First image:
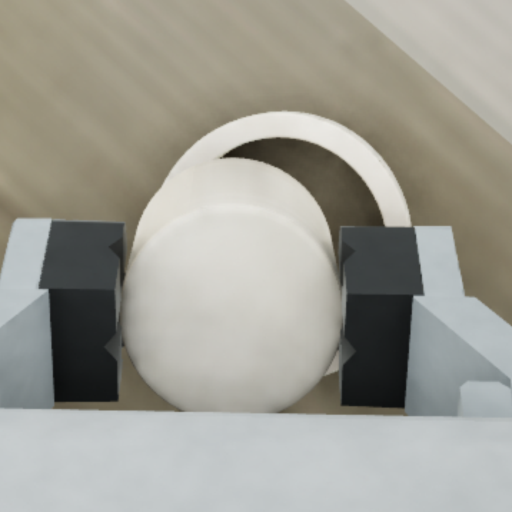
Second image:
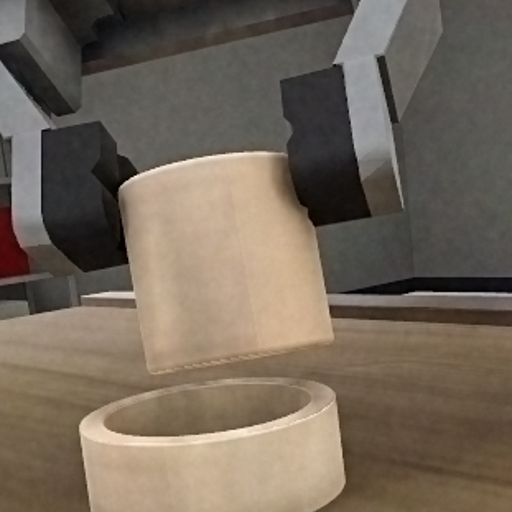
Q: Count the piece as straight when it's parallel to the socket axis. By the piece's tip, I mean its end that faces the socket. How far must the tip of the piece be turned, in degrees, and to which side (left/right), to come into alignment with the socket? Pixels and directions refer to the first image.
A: 5 degrees, right
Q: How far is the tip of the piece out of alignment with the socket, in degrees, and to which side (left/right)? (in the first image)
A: 5 degrees, left
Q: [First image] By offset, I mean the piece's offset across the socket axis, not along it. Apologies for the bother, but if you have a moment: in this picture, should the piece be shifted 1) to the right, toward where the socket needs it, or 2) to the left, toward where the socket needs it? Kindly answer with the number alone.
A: 1
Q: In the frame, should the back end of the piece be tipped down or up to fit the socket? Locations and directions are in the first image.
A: up
